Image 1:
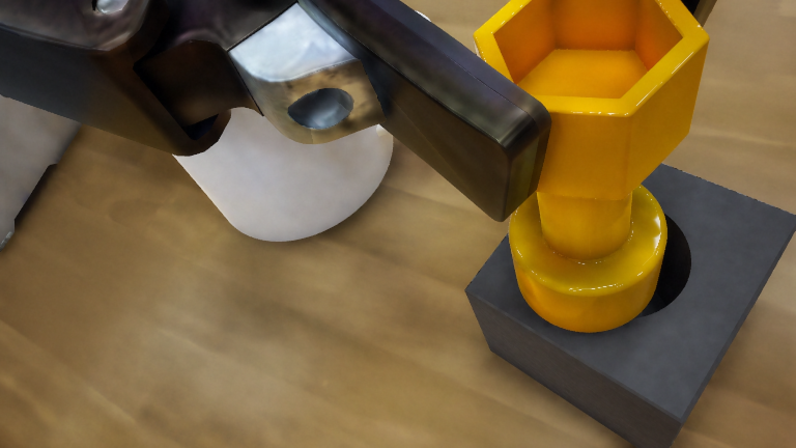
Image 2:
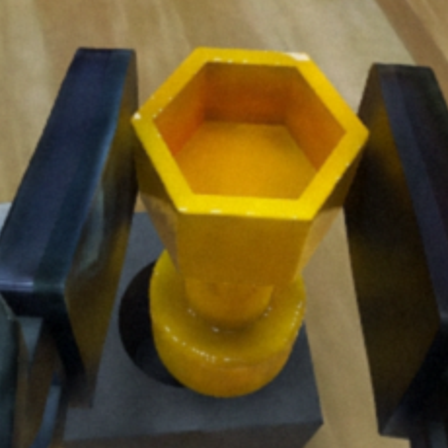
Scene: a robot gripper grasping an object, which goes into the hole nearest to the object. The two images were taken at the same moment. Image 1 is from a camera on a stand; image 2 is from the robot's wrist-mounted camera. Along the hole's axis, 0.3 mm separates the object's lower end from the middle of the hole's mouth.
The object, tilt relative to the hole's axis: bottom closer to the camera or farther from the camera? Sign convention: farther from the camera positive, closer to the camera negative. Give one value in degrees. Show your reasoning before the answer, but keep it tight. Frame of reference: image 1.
If it were straight, the object would be seen about 26° from end-on
It's seen about 26° from end-on
Its top leans 26 - 26 = 0°
Final answer: 0

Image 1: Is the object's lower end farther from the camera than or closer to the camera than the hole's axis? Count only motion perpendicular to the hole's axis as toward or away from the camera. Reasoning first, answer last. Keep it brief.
Image 1: bottom at (584, 271), hole at (614, 255)
Image 2: bottom at (222, 328), hole at (188, 316)
Let g be the gap along the axis, d the offset away from image 1's camera, and s the offset to the right in image 1
s ≈ -6.2 mm
In image 1 it looks -4.0 mm out along the axis: 0.47 g + 0.88 d + 0.04 s = -4.0
In image 2 it looks -2.3 mm out along the axis: 0.36 g - 0.53 d + 0.77 s = -2.3
Solving: g = 0.3 mm, d = -4.4 mm
Final answer: Closer

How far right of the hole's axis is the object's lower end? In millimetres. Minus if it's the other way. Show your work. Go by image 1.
Bottom at (584, 271), hole at (614, 255)
Gap along the axis ≈ 0.3 mm
Pushed straight in, it lands at (584, 272)
Its miss has a component of 29.8 px left
Scale that way ≈ 4.84 px/mm
Offset = 29.8 / 4.84 = 6.2 mm
Final answer: -6.2

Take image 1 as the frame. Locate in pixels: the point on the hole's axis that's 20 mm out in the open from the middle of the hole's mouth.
(617, 206)

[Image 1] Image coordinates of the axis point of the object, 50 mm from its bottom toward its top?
(582, 121)

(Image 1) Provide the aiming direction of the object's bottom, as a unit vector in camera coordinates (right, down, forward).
[0.27, 0.51, 0.82]

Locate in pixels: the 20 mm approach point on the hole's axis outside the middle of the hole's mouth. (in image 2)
(189, 275)

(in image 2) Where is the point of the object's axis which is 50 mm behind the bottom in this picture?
(239, 200)

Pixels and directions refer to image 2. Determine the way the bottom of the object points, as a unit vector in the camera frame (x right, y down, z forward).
[0.01, 0.55, 0.84]

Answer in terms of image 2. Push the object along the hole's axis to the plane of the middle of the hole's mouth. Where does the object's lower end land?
(222, 328)
